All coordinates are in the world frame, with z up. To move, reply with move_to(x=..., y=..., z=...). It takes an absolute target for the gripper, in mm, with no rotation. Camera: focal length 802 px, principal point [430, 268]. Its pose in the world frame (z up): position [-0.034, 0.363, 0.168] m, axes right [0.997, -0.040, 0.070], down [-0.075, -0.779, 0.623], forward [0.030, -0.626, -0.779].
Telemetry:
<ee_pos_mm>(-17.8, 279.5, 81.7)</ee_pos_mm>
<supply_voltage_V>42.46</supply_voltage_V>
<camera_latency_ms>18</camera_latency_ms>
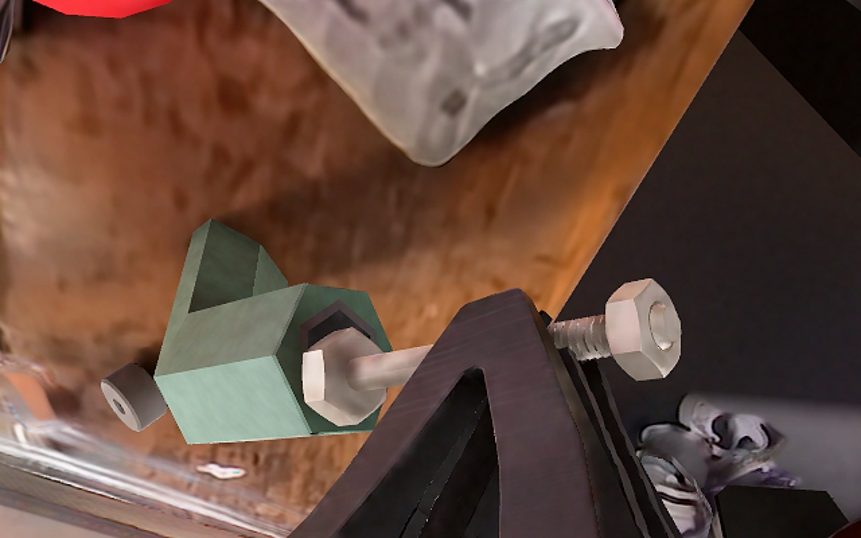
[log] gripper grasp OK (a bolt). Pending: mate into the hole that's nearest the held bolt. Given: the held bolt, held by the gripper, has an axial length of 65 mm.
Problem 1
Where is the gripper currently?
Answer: (-17.8, 279.5, 81.7)

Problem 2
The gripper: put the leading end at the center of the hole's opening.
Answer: move_to(x=-16.6, y=278.8, z=76.1)

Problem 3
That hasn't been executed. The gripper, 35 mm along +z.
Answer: move_to(x=-17.8, y=279.5, z=116.7)
